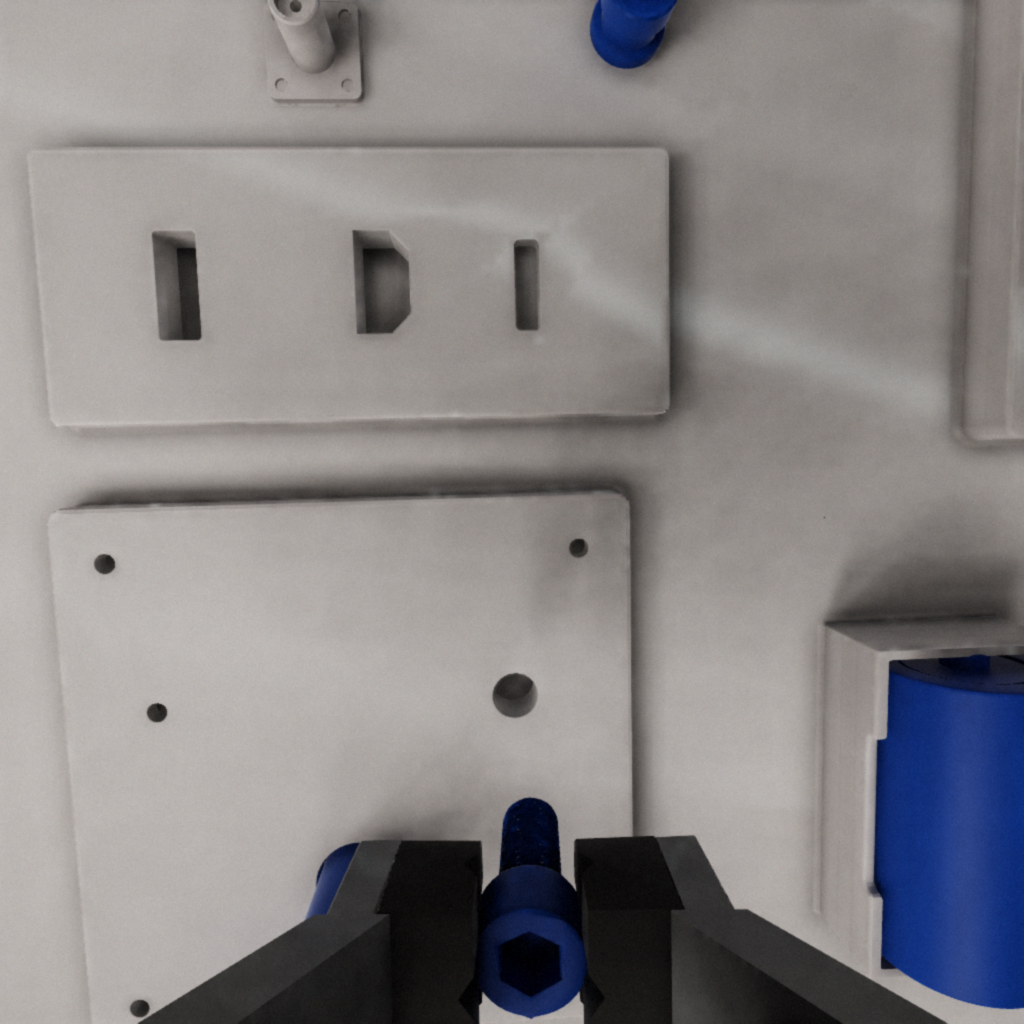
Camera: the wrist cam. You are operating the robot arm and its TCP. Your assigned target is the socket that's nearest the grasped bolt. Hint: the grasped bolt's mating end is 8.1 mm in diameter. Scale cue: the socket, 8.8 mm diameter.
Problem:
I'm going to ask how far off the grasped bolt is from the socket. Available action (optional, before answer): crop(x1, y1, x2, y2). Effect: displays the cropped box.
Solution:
crop(380, 540, 800, 960)
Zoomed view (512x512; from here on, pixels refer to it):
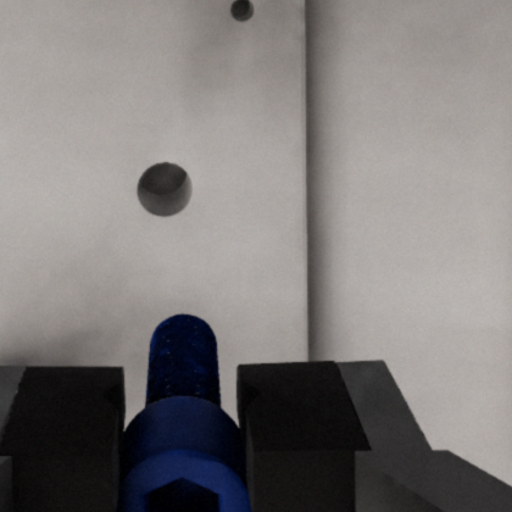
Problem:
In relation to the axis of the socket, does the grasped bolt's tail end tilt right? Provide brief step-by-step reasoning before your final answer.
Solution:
Leading end at (183, 343)
20 mm back along its center line: (183, 453)
If it were straight, that would be at (200, 454)
The difference has a component of 17.4 px left
At about 10.23 px/mm, that's 17.4 / 10.23 = 1.7 mm
Its tail end leans asin(1.7 / 20) = 5° that way, so its leading end points right
Final answer: No
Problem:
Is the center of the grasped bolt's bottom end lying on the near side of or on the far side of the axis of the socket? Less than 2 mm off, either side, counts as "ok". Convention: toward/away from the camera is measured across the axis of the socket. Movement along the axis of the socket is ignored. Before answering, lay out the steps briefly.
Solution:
Leading end at (183, 343), socket at (165, 189)
Gap along the axis ≈ 34.9 mm
Pushed straight in, it lands at (165, 227)
Its miss has a component of 37.2 px to the far side
Scale that way ≈ 5.91 px/mm
Offset = 37.2 / 5.91 = 6.3 mm
Final answer: Far side
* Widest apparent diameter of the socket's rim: 55 px
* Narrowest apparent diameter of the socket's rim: 52 px
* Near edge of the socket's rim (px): (160, 163)
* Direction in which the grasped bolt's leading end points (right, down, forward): [0.03, -0.09, 1.00]
